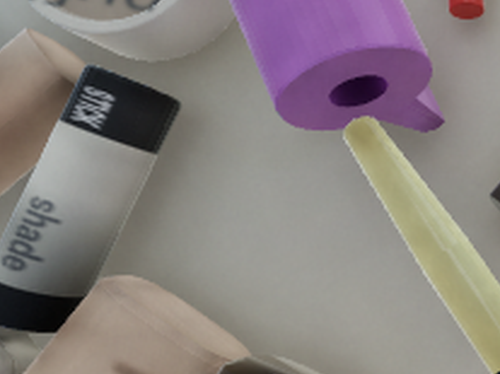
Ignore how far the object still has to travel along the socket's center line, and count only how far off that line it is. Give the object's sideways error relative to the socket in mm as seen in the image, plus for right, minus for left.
-3.0 mm
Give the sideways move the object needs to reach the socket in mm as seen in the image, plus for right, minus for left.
+3.0 mm
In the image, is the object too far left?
Yes
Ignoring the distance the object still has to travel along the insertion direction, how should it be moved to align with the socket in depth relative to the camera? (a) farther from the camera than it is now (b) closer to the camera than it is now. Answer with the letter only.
a
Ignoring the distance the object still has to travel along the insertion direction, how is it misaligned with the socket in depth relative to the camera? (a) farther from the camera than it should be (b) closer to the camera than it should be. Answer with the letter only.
b
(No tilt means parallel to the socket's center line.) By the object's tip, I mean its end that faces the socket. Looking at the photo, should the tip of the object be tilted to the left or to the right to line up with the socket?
To the right.
